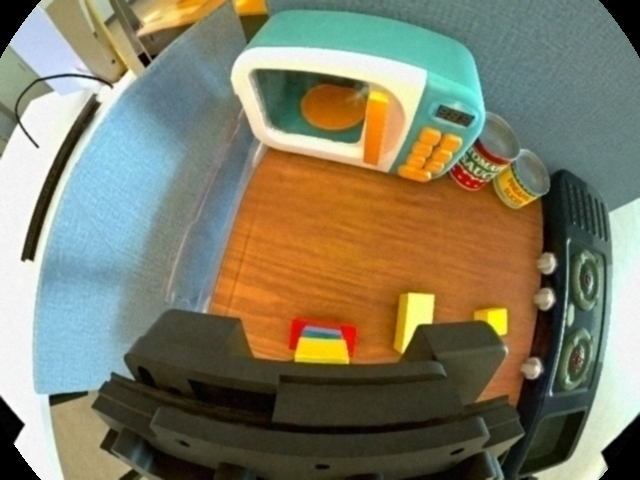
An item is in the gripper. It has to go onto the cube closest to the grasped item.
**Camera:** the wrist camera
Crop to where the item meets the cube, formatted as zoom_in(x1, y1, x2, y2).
zoom_in(270, 300, 370, 400)
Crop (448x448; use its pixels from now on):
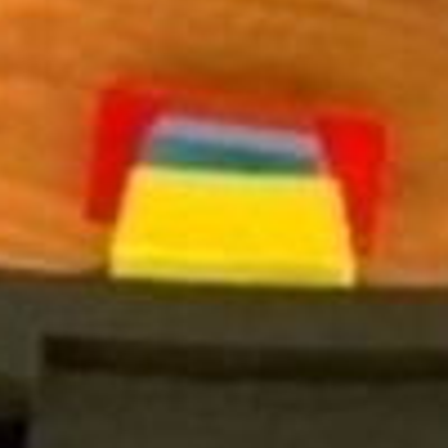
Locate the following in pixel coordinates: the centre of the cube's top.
(222, 234)
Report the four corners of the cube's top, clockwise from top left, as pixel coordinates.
(142, 133), (328, 158), (302, 331), (118, 306)
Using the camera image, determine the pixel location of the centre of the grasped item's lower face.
(227, 258)
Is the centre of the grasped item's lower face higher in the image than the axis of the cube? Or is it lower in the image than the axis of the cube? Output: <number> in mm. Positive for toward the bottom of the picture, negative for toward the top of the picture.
+1.8
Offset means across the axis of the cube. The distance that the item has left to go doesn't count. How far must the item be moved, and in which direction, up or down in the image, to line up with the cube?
1.8 mm up
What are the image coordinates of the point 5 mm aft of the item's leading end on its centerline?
(227, 273)
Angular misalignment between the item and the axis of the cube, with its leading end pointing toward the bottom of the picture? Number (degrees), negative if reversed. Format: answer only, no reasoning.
-12
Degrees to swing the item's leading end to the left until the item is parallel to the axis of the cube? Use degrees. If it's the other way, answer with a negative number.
0
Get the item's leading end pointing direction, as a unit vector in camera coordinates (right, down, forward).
[0.01, 0.02, 1.00]
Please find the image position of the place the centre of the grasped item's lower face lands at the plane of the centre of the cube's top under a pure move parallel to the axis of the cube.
(228, 245)
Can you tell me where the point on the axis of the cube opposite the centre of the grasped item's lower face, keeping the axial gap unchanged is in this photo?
(221, 247)
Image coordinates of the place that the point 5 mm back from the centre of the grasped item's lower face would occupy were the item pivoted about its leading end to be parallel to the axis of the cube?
(226, 266)
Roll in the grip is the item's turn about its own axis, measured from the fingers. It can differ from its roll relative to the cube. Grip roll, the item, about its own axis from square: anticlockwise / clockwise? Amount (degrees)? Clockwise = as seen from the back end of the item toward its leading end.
1° clockwise
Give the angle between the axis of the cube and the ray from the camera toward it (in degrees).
13
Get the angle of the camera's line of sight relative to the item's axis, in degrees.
26
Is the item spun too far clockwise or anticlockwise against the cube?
anticlockwise
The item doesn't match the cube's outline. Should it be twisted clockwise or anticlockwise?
clockwise
